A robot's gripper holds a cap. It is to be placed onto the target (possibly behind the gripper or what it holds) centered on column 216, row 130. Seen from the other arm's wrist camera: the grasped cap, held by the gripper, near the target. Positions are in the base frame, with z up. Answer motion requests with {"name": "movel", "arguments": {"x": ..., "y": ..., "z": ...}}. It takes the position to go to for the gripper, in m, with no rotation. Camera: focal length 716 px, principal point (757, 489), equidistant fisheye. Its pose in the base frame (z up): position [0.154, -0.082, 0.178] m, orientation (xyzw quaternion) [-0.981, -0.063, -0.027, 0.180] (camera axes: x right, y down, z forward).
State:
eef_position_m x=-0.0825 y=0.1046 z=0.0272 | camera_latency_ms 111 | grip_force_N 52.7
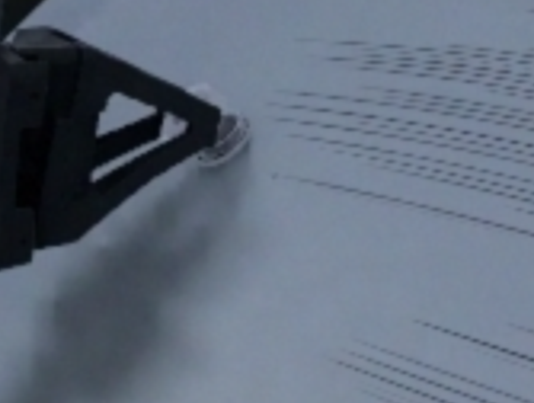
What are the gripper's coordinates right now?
x=-0.0825 y=0.1046 z=0.0272
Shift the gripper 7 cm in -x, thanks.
{"name": "movel", "arguments": {"x": -0.1525, "y": 0.1046, "z": 0.0272}}
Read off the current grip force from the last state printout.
52.7 N
